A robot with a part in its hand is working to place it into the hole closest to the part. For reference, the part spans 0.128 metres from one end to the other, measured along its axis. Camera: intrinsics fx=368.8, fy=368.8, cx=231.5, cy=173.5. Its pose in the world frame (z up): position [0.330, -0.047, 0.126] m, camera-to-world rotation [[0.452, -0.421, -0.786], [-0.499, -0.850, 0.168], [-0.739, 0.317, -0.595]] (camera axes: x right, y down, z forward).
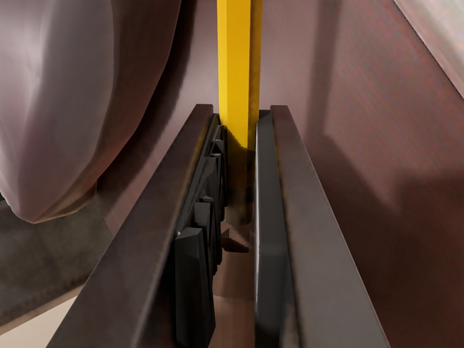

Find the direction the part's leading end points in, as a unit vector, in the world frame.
[-0.75, -0.66, -0.01]
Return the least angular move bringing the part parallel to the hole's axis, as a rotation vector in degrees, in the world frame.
[0, 1, 0]
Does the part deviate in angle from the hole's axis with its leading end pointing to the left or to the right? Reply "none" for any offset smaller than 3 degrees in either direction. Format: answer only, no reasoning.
none
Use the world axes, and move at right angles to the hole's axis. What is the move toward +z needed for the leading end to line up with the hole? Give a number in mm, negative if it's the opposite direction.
-0.1
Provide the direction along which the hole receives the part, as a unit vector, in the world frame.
[-0.75, -0.66, 0.00]
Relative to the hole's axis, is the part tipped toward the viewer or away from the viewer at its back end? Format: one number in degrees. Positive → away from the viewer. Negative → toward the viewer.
0
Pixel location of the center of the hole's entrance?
(238, 239)
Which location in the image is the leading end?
(238, 216)
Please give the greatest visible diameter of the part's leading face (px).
30 px
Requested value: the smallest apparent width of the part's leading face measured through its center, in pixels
18 px
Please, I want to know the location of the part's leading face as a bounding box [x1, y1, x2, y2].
[222, 208, 253, 226]
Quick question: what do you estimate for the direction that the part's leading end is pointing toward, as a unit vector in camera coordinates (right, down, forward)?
[0.00, 0.87, 0.49]
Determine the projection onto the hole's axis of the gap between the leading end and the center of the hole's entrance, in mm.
6.8 mm
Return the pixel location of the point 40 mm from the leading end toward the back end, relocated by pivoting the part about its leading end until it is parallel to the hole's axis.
(242, 37)
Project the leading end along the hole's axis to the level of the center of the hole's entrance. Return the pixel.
(237, 239)
